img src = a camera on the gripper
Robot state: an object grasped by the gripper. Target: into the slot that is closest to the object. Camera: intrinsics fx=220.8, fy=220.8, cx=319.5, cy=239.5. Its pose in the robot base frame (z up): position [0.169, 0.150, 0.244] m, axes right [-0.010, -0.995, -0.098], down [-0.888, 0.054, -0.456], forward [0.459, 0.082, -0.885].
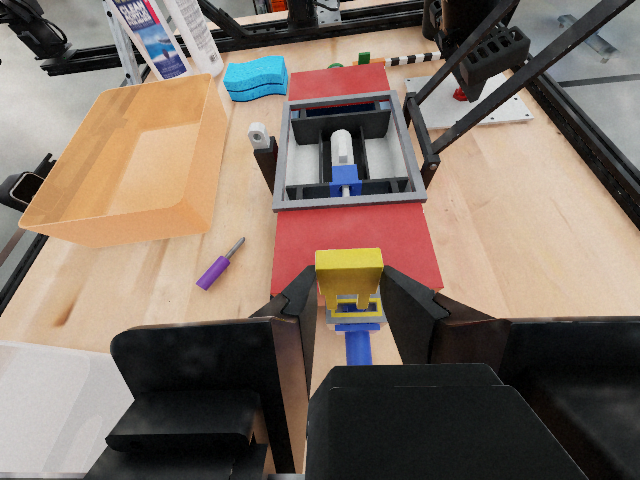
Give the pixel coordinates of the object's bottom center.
[346, 308]
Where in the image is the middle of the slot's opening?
[355, 307]
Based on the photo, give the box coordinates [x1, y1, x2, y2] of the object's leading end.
[328, 306, 365, 310]
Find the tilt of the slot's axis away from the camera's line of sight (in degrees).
11
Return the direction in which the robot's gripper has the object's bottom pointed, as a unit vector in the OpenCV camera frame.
[0.09, 0.61, 0.78]
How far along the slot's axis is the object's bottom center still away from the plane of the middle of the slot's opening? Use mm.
Can't tell exactly when looking along the axis: probably 3 to 19 mm. A look from the side would help.
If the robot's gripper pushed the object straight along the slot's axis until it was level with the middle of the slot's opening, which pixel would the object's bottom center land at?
[346, 309]
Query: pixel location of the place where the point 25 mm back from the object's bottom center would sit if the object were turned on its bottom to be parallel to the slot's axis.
[347, 300]
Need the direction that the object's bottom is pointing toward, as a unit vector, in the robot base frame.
[-0.19, 0.01, -0.98]
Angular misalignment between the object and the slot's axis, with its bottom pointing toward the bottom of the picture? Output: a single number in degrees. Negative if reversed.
11
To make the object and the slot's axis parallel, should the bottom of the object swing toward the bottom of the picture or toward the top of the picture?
up
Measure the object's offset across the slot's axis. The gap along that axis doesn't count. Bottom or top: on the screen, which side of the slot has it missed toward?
bottom
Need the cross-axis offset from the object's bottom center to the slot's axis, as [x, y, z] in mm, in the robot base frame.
[1.2, -6.2, 0.0]
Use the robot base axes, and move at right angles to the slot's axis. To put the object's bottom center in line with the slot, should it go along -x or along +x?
+x
